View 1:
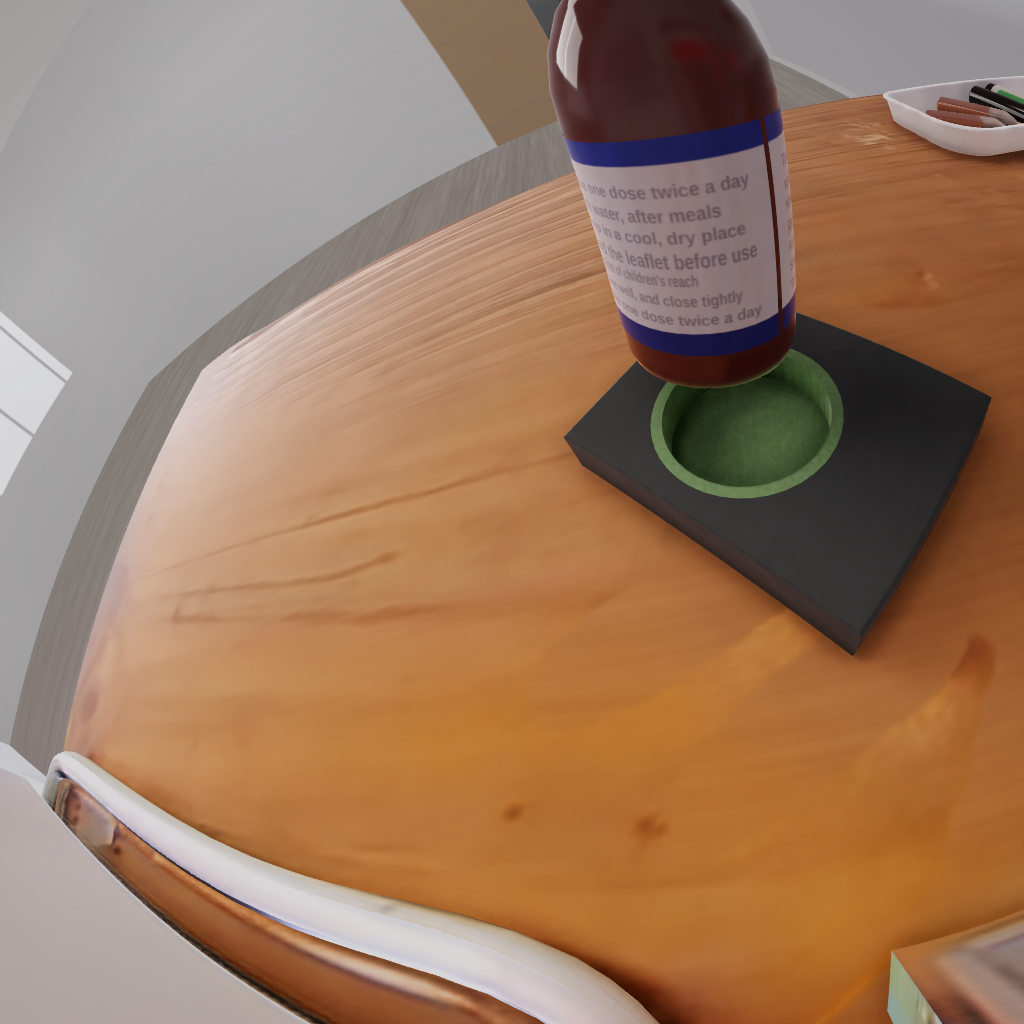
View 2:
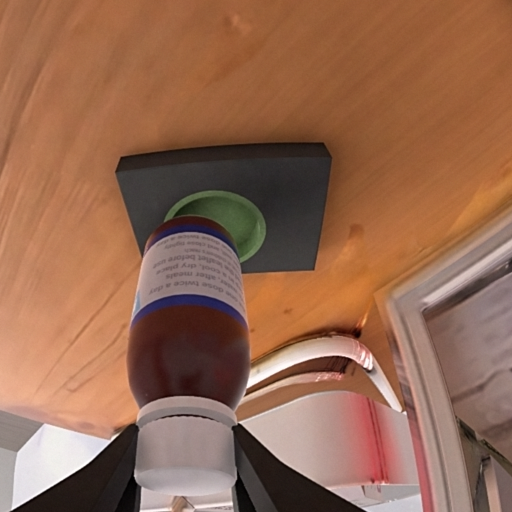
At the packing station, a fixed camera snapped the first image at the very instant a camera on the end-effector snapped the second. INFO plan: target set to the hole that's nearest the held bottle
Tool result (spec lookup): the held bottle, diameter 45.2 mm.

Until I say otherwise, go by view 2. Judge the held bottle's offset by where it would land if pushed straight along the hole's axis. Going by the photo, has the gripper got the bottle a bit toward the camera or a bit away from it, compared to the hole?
A bit toward the camera, 4.0 mm.
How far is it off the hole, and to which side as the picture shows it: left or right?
11.6 mm to the left
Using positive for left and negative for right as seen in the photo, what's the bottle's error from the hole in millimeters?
+11.6 mm
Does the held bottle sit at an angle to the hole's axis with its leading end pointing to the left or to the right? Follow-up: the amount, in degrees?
Left, 0.8°
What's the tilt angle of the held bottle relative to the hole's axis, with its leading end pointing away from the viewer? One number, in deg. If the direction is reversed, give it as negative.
8.2
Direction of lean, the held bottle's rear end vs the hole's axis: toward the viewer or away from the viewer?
Toward
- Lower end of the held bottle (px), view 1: (711, 338)
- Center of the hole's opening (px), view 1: (745, 411)
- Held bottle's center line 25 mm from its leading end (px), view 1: (699, 255)
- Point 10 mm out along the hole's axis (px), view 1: (740, 387)
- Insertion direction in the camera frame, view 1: [0.46, 0.49, 0.74]
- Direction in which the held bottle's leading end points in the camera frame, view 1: [0.34, 0.57, 0.74]
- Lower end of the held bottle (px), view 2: (191, 251)
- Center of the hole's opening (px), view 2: (214, 232)
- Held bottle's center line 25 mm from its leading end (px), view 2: (190, 284)
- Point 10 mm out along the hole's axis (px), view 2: (214, 245)
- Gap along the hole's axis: 18.3 mm
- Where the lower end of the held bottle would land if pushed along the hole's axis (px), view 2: (192, 227)
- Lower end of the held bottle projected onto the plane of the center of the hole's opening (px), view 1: (723, 384)
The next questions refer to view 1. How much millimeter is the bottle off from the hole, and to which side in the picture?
4.4 mm to the left
